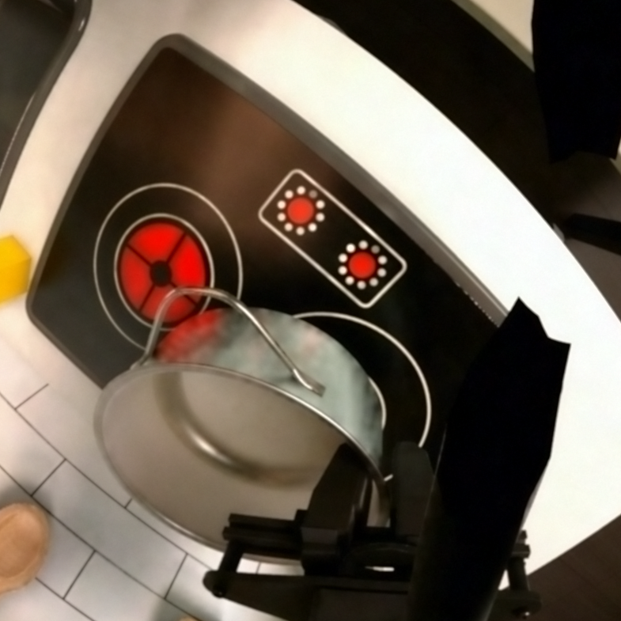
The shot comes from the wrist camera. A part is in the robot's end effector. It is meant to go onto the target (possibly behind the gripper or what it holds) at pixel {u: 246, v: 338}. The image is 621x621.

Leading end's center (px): (267,401)
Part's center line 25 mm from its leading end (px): (250,441)
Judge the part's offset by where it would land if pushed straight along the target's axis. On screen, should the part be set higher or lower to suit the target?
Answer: higher
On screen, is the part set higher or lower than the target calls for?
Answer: lower
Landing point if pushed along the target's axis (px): (279,381)
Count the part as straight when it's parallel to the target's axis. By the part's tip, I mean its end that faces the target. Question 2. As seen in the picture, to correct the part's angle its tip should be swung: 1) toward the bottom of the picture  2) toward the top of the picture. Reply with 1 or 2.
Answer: 1
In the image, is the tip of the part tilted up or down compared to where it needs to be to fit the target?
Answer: up
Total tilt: 13°
